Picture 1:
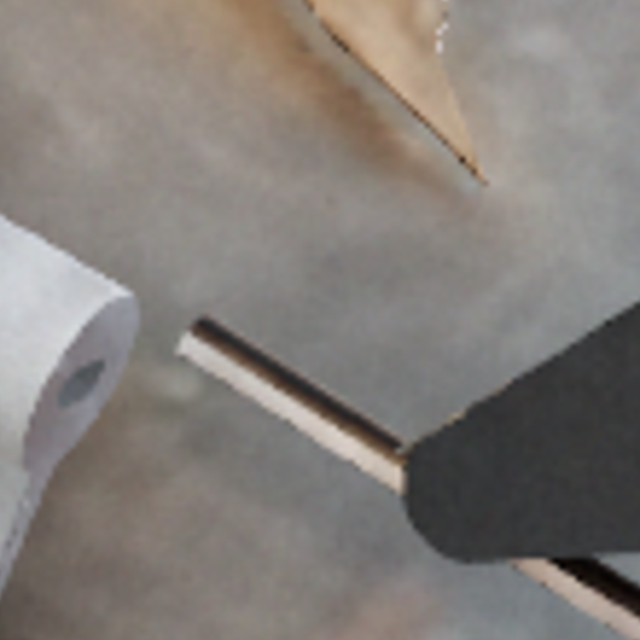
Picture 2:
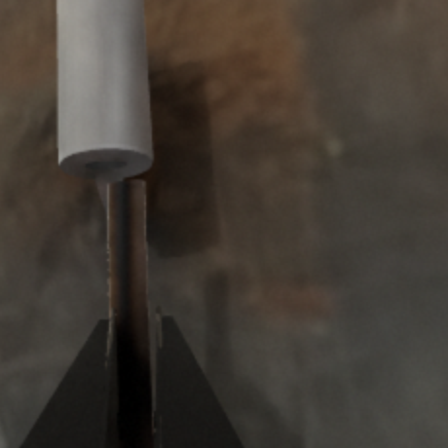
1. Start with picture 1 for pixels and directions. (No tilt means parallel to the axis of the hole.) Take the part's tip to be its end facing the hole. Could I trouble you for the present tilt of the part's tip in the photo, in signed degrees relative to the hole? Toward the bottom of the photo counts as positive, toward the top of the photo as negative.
-2°
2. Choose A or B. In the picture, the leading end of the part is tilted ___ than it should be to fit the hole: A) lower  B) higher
B
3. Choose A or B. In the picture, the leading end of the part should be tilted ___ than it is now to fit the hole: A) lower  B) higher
A
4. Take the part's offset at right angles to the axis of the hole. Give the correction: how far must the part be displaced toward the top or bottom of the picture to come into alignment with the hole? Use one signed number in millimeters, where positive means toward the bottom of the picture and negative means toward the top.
+6.1 mm
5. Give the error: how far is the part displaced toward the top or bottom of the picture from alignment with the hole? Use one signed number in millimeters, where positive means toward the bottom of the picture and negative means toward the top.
-6.1 mm
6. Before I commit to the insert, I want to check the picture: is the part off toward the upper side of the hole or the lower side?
It's off toward the upper side in the picture.
